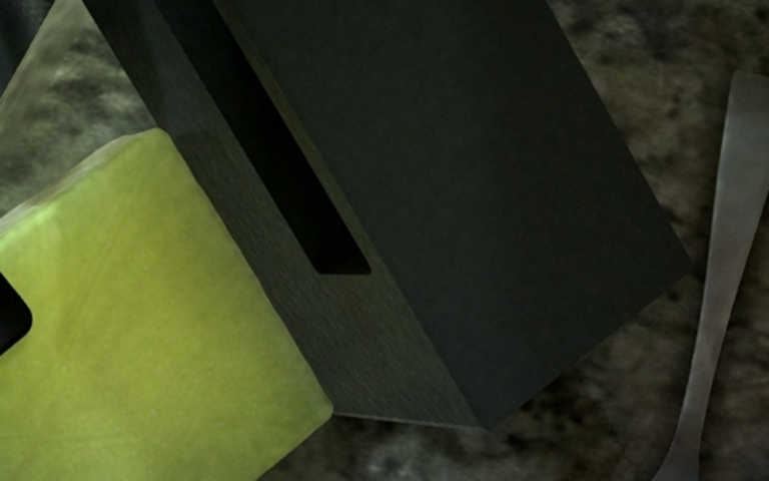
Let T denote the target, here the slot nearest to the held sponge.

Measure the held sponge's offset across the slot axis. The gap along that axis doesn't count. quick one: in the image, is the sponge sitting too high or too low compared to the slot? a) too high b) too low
b
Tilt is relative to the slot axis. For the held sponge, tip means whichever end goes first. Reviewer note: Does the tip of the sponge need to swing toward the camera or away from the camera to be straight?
The tip needs to swing 6.1° toward the camera.
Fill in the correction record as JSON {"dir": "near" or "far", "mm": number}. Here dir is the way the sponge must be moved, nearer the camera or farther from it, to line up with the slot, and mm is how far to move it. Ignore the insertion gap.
{"dir": "near", "mm": 22}
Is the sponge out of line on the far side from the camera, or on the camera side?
On the far side from the camera, 22 mm.
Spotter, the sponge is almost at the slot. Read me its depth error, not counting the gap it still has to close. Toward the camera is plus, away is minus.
-22 mm
